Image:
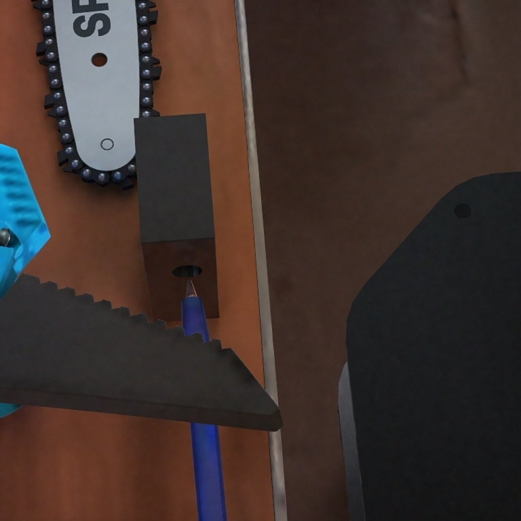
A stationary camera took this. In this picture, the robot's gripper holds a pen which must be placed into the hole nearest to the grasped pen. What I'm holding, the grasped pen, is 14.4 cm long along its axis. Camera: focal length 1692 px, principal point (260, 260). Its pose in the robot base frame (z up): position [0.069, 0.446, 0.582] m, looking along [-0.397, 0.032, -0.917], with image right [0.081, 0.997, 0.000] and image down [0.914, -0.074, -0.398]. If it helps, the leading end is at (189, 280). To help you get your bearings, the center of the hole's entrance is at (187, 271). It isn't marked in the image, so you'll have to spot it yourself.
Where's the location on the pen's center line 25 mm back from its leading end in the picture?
(197, 345)
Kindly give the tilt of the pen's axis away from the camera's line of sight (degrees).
62
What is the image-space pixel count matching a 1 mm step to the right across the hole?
2.9
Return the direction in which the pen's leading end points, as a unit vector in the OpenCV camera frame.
[-0.13, -0.87, 0.47]
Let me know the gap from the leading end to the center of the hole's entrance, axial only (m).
0.0035
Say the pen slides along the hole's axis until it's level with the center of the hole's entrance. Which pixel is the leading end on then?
(188, 271)
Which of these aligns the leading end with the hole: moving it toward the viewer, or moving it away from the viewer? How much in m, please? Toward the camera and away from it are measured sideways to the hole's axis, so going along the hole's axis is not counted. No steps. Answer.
0.0000 m
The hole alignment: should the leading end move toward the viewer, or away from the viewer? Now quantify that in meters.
0.0000 m
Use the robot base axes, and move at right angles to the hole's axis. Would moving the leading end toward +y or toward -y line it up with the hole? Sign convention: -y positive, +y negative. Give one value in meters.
0.0005
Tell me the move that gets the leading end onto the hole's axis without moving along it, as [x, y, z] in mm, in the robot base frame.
[0.0, -0.5, 0.0]
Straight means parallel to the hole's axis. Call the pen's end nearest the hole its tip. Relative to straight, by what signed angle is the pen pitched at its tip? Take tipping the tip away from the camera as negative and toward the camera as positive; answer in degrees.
-5°
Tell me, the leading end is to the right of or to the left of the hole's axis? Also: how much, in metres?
0.0005 m right
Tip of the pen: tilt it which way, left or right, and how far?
3° to the right
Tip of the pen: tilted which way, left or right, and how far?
3° to the left
